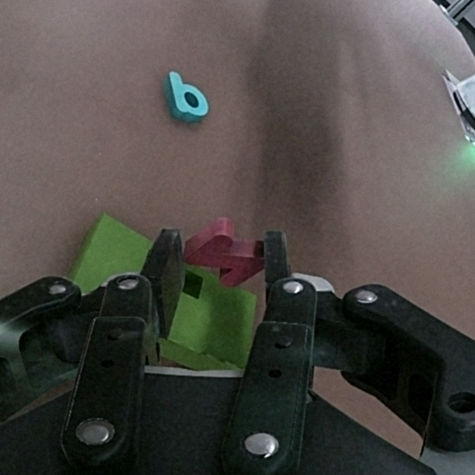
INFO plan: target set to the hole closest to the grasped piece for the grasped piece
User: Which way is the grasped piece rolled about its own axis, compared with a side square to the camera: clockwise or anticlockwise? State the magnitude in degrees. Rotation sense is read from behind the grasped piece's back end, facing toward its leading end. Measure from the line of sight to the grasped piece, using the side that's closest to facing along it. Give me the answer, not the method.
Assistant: 36° anticlockwise
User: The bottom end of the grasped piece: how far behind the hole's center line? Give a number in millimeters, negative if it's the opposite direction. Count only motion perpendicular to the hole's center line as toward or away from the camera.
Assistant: -5
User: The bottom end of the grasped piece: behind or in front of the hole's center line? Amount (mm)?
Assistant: 5 mm in front
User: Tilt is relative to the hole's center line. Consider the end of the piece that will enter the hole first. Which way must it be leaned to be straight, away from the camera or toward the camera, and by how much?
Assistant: Away from the camera, 10°
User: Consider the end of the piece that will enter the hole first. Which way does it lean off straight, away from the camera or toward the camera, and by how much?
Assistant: Toward the camera, 10°
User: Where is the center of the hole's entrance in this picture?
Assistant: [173, 274]
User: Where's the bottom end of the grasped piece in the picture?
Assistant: [206, 267]
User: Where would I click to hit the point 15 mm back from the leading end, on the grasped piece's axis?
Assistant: [233, 249]
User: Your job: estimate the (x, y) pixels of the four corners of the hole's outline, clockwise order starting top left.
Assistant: [149, 249], [203, 278], [198, 299], [141, 270]
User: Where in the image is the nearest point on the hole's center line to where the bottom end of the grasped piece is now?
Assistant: [205, 251]
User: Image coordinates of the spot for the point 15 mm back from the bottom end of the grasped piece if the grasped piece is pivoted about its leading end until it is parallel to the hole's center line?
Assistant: [229, 251]
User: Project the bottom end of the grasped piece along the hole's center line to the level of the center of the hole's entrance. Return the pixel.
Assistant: [174, 290]
